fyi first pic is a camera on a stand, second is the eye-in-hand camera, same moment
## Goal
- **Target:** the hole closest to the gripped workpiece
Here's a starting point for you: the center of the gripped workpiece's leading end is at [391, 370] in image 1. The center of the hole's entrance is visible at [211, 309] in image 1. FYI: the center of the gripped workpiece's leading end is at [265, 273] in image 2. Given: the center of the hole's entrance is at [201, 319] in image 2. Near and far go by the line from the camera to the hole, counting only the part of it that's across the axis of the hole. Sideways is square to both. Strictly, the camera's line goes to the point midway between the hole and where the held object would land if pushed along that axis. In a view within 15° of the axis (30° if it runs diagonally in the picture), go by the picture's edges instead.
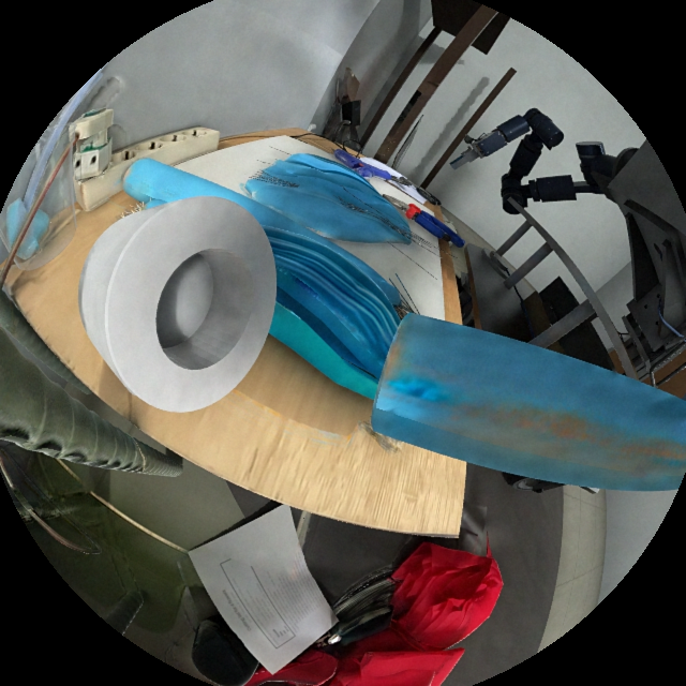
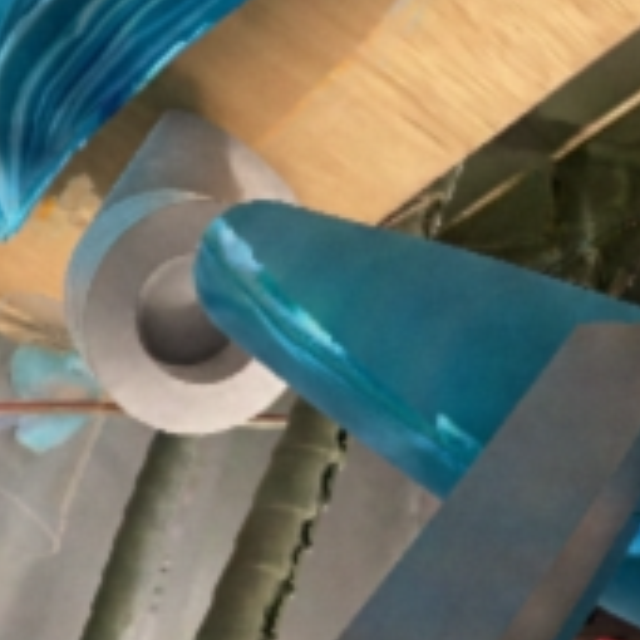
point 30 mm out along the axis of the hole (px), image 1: [286, 332]
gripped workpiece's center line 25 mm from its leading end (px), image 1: [470, 392]
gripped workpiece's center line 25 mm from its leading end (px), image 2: [299, 290]
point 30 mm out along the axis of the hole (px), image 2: [230, 339]
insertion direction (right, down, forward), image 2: [-0.48, -0.20, 0.86]
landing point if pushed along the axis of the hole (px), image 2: [205, 247]
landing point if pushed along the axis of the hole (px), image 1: [249, 326]
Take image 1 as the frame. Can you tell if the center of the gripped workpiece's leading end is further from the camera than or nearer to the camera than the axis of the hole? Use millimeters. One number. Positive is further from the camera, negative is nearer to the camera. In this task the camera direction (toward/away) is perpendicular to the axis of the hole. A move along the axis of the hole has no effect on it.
21.3
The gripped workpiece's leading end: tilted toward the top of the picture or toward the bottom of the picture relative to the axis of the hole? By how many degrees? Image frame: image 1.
1 degree down
